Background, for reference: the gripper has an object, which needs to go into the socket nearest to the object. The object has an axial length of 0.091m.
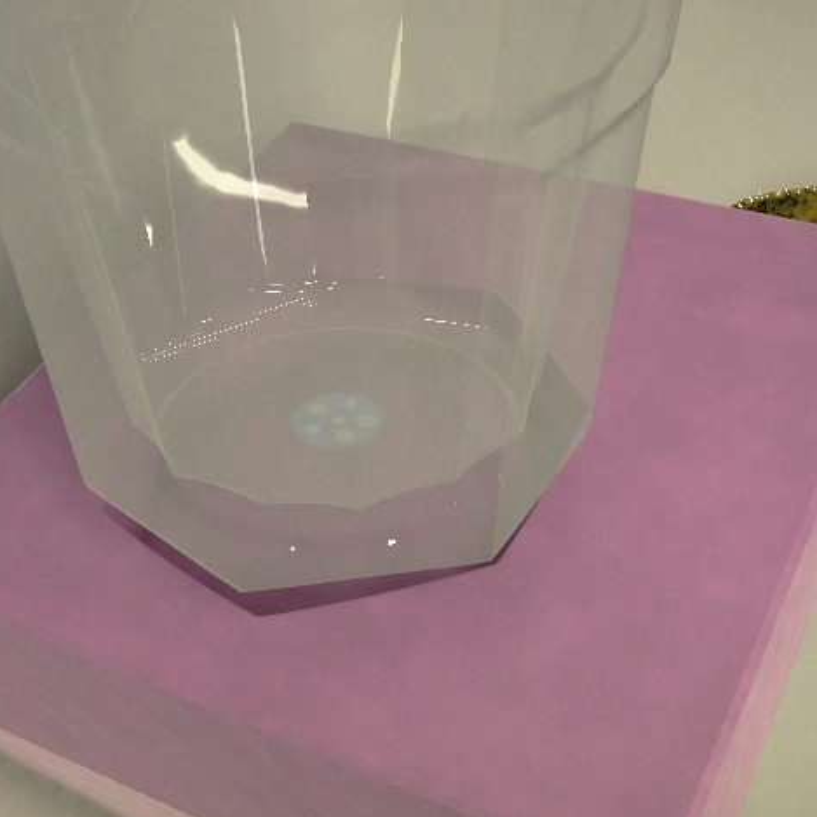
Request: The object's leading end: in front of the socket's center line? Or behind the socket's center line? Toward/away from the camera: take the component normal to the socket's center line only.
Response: In front
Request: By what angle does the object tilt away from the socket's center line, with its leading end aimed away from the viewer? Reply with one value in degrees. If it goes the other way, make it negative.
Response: -7.1
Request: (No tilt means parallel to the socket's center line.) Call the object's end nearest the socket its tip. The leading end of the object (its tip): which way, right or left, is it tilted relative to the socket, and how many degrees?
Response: Left, 6.9°
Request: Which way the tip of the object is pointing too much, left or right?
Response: It points too much to the left.
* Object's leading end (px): [338, 428]
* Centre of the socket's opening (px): [341, 420]
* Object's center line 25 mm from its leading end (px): [329, 264]
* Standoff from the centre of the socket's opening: 7.8 mm
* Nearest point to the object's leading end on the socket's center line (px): [333, 380]
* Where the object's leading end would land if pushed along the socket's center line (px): [347, 468]
